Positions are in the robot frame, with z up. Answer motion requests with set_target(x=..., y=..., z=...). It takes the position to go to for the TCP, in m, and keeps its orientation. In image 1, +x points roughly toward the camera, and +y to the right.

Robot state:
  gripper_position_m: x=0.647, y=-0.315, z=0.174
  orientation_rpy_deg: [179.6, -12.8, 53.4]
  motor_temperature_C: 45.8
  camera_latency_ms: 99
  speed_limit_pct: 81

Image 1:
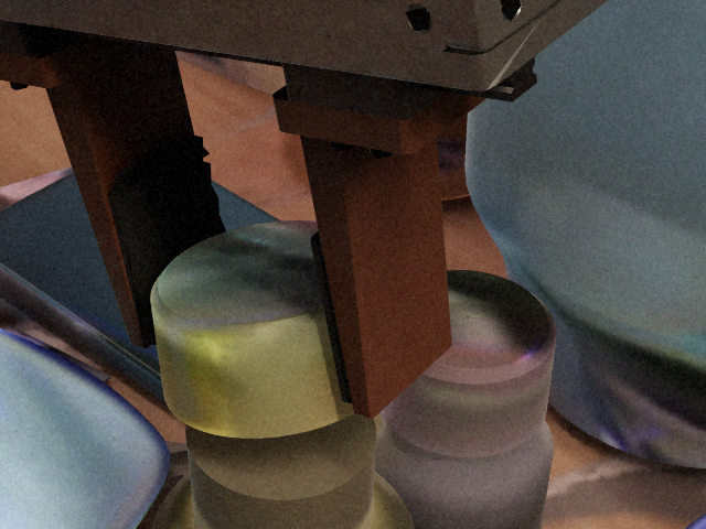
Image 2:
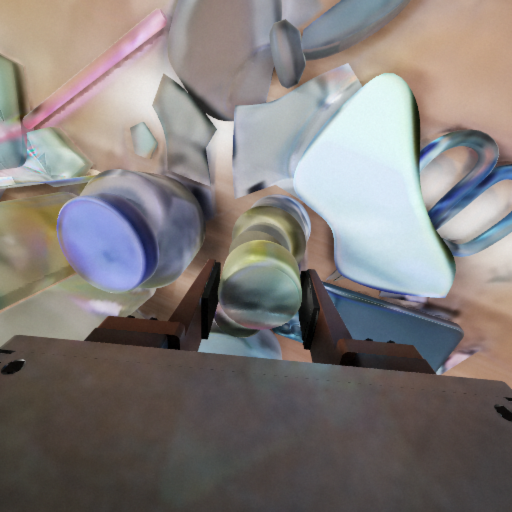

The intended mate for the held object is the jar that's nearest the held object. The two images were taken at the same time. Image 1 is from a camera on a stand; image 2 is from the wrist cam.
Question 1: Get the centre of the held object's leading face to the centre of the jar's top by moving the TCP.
set_target(x=0.655, y=-0.315, z=0.166)
